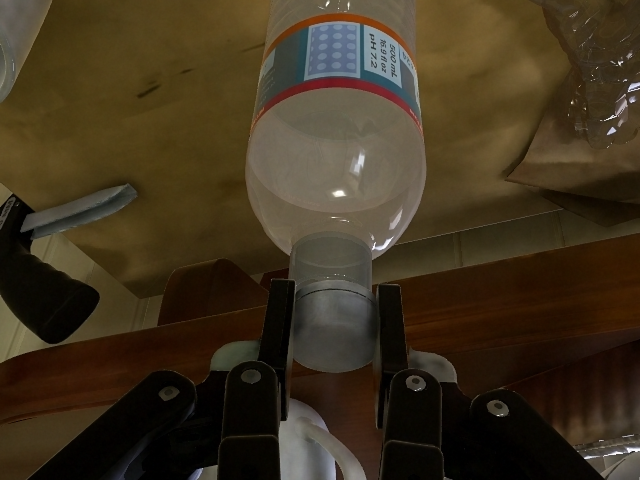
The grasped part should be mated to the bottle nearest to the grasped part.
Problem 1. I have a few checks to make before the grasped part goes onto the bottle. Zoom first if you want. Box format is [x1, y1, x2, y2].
[230, 230, 400, 400]
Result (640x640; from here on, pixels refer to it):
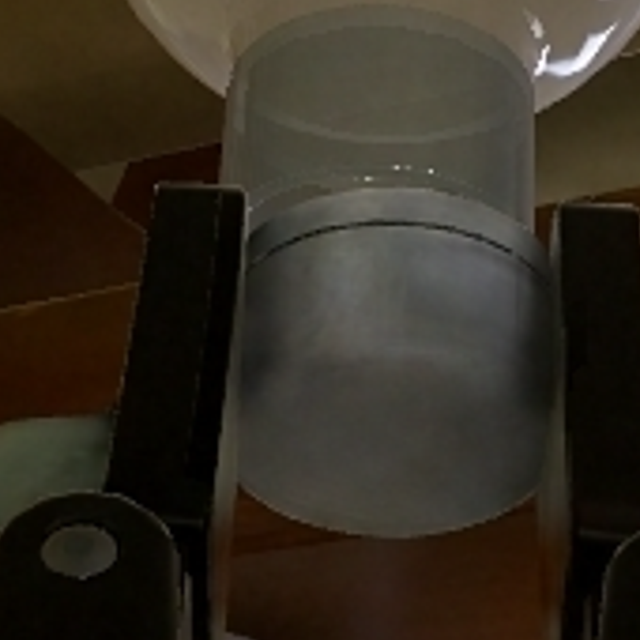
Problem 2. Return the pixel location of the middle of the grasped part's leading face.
(392, 290)
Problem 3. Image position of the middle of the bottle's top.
(373, 256)
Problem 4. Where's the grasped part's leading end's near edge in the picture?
(397, 181)
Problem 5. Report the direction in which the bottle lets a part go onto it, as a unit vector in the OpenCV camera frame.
[0.05, -0.80, 0.60]
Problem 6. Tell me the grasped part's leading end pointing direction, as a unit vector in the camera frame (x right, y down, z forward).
[0.03, -0.73, 0.69]
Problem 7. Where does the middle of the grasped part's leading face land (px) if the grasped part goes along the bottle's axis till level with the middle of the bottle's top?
(394, 239)
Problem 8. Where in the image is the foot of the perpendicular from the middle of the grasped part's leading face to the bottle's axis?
(371, 306)
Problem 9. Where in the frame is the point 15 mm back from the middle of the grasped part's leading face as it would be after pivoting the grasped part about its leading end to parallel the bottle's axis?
(384, 460)
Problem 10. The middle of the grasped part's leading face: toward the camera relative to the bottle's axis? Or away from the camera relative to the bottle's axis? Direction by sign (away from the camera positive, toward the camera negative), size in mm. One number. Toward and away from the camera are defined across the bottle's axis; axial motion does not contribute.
-3
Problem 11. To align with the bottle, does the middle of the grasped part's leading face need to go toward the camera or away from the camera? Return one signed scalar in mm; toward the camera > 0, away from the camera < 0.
-3
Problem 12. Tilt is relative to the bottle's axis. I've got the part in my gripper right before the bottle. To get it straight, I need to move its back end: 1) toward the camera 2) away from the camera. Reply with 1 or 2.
2
